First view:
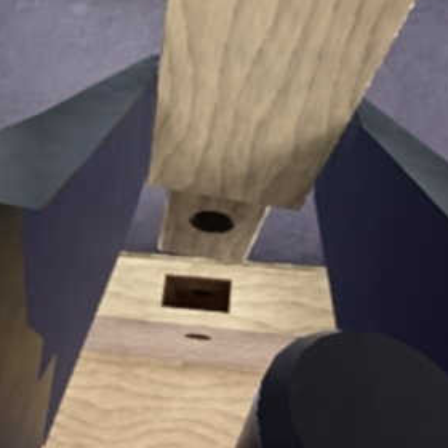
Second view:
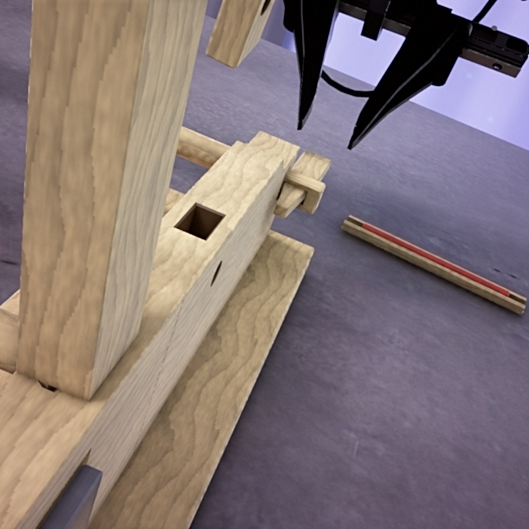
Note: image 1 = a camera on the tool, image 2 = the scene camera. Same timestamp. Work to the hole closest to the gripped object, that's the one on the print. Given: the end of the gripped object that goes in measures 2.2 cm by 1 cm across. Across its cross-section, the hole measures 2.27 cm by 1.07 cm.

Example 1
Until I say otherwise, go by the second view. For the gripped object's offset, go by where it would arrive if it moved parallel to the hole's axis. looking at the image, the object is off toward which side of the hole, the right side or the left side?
the left side

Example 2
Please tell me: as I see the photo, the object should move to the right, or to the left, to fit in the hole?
To the right

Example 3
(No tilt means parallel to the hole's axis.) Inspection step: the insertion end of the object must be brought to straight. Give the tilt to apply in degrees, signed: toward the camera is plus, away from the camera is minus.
13.3°

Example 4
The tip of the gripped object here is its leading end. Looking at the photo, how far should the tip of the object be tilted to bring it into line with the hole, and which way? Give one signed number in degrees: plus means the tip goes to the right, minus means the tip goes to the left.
2.8°

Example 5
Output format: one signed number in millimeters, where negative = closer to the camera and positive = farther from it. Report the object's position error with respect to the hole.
-7.0

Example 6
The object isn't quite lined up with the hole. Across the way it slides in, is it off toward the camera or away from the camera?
toward

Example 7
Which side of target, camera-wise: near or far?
Near.
